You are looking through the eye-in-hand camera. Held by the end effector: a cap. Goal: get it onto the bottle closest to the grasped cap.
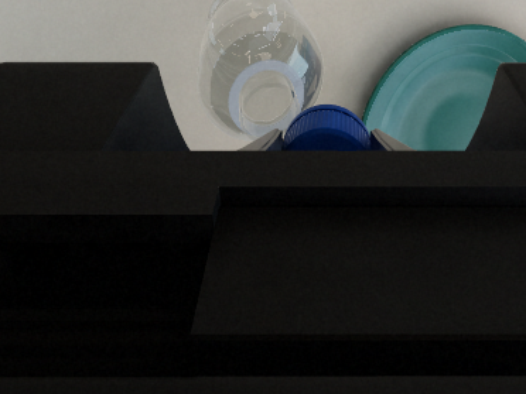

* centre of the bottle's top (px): (270, 113)
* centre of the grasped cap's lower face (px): (327, 148)
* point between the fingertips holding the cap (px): (322, 140)
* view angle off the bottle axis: 27°
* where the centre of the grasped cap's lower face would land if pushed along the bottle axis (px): (309, 105)
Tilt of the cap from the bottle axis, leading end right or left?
right
